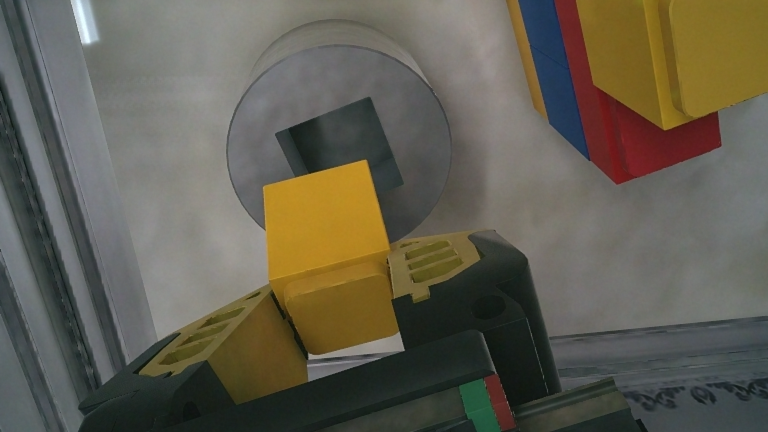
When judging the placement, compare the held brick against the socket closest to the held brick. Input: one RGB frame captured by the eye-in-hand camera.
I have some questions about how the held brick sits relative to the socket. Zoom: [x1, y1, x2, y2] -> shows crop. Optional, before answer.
[160, 10, 510, 360]
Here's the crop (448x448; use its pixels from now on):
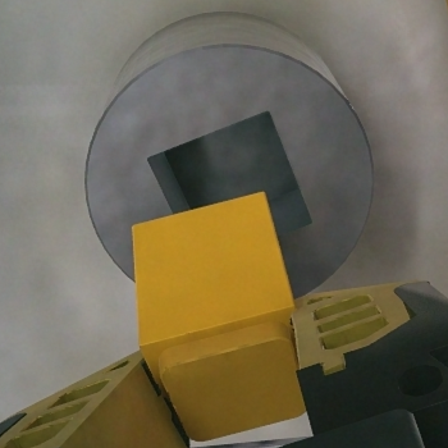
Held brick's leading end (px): (214, 257)
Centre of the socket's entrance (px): (232, 191)
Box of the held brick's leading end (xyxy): [131, 190, 288, 316]
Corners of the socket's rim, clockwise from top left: (146, 158), (268, 109), (313, 223), (198, 266)
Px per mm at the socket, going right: 4.0
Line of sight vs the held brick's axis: 41°
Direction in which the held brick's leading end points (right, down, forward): [-0.18, -0.66, 0.73]
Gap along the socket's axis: 13.1 mm
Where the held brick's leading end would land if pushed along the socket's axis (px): (213, 235)
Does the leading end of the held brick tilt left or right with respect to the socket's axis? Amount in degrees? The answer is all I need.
Left, 5°
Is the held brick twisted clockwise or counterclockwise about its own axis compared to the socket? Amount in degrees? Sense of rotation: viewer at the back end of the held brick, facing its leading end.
Clockwise, 8°
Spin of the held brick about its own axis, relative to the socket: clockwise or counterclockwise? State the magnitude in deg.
Clockwise, 8°
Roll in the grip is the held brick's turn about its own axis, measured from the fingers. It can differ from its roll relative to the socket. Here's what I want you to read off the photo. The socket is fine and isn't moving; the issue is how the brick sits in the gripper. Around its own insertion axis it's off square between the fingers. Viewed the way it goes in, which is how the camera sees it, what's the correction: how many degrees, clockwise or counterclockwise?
7 degrees counterclockwise
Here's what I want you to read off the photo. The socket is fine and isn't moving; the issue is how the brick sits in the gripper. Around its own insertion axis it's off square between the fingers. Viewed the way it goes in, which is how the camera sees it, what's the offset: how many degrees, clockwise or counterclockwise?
7 degrees clockwise
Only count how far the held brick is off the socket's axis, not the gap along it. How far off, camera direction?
11.8 mm too far from the camera.
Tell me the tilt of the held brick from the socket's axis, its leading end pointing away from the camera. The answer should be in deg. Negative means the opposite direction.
-15
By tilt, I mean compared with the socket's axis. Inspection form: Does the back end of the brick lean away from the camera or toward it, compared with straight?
The back end leans 15° away from the camera.
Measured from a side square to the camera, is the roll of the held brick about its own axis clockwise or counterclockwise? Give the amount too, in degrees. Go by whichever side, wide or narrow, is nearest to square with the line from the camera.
Counterclockwise, 7°
